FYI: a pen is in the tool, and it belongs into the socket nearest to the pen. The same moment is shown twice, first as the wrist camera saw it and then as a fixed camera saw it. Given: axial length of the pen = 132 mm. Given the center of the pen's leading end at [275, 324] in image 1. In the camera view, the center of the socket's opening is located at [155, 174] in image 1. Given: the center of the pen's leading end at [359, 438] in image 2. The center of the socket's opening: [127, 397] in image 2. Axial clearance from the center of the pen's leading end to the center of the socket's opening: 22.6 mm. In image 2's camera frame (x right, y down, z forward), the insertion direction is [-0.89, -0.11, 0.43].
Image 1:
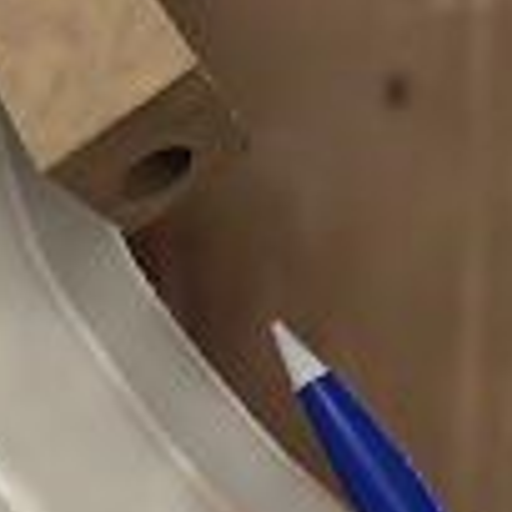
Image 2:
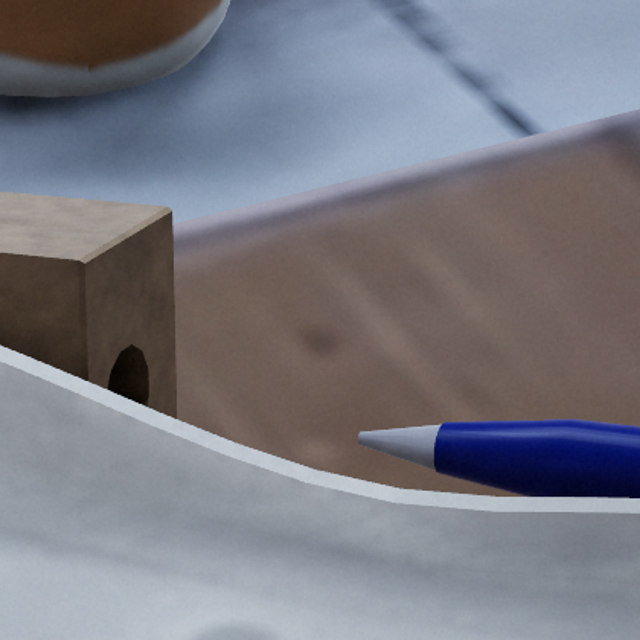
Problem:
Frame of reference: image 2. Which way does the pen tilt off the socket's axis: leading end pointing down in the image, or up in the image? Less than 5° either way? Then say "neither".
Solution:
neither
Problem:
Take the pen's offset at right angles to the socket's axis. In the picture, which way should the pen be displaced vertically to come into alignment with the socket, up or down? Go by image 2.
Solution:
Up
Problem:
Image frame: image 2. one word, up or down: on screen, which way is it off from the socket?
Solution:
down
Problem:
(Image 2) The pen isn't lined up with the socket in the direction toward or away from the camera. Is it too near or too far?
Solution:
Too far
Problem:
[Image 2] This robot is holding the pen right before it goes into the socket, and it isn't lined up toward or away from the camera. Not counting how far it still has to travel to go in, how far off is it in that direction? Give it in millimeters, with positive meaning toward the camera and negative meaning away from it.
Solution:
-2.8 mm
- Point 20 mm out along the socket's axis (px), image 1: [241, 313]
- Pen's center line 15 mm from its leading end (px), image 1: [348, 436]
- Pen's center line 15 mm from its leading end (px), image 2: [515, 456]
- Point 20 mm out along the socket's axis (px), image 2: [324, 421]
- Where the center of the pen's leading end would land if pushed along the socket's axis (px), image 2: [137, 411]
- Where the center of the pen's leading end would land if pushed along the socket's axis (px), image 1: [176, 168]
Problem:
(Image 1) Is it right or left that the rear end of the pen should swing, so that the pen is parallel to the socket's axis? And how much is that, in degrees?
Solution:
0°
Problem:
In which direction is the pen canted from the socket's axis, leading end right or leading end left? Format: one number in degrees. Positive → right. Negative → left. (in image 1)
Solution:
0
